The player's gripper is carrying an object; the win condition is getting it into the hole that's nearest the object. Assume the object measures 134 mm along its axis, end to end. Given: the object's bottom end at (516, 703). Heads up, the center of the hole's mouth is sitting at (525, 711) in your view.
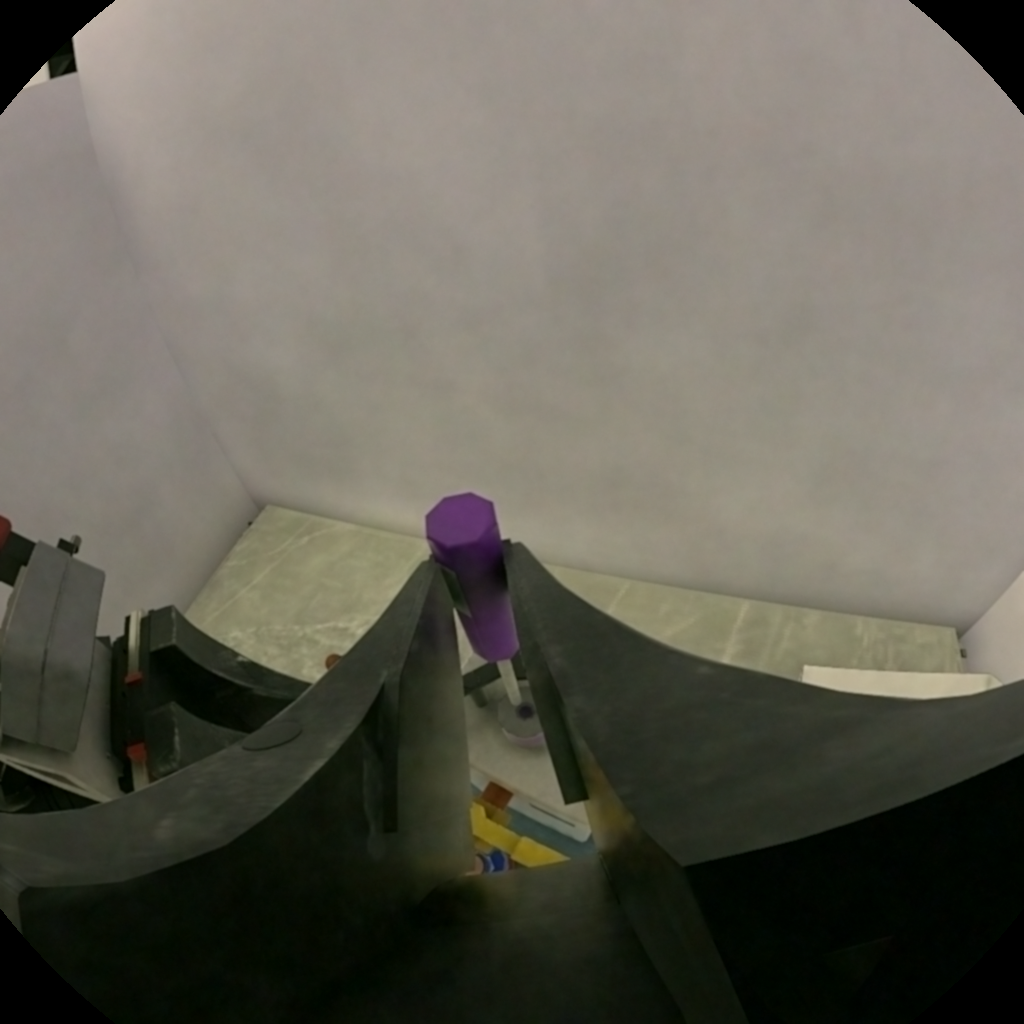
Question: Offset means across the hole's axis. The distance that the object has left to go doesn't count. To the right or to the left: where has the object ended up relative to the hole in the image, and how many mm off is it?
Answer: To the left, 2.5 mm
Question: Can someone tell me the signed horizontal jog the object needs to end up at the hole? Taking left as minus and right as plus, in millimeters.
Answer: +2.5 mm
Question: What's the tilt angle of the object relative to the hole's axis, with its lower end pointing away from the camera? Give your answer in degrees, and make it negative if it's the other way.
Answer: 3
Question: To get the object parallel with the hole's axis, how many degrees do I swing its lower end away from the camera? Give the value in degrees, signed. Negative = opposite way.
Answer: -3
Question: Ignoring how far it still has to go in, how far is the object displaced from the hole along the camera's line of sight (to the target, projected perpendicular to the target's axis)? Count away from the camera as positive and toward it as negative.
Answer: +2.3 mm
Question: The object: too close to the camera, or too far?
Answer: Too far
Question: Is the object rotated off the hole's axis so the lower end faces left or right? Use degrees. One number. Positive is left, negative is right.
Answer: 0
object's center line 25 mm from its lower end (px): (511, 685)
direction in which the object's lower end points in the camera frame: [0.11, 0.67, 0.73]
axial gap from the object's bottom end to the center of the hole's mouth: 8.4 mm
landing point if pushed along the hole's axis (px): (519, 708)
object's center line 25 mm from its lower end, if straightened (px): (510, 683)
